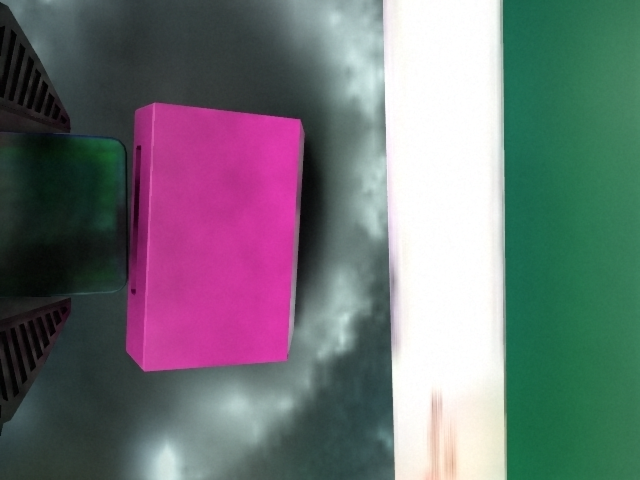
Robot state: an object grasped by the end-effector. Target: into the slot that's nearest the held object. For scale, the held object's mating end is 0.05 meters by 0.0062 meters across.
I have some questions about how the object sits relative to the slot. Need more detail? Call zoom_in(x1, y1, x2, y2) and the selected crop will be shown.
zoom_in(0, 20, 320, 340)
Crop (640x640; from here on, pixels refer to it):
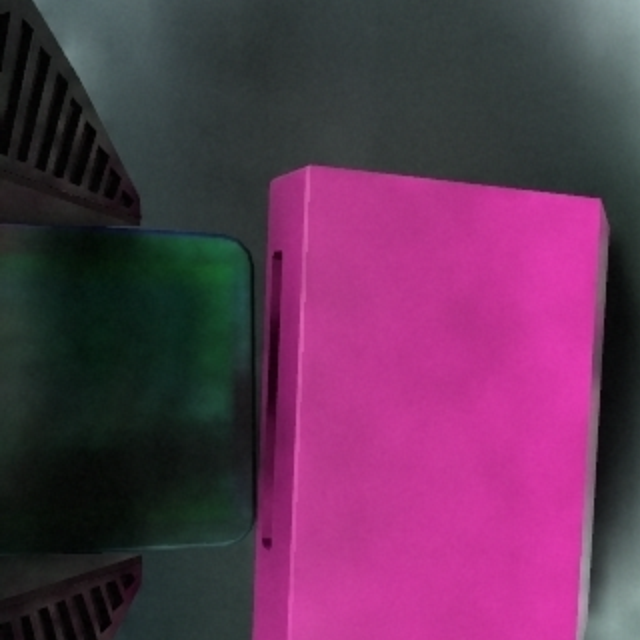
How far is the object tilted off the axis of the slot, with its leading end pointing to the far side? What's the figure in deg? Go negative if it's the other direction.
1
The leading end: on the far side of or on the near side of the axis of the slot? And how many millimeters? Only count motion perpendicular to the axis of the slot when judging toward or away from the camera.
near side, 9 mm
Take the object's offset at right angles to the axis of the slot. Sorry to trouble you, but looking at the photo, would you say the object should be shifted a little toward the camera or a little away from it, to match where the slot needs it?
away
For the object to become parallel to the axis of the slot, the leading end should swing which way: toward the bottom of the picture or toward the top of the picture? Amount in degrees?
down, 2°
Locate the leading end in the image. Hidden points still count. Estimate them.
[251, 391]
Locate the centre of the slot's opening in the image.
[271, 400]
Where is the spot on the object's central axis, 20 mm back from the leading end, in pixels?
[121, 390]
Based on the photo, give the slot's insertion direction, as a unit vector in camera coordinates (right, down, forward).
[0.88, 0.02, 0.47]
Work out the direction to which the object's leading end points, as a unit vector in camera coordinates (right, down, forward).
[0.87, -0.01, 0.49]
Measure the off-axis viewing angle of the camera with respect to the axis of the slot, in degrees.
77°
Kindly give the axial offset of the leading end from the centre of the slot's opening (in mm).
5 mm
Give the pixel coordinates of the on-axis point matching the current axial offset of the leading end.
[240, 399]
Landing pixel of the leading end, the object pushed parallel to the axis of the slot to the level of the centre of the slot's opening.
[284, 392]
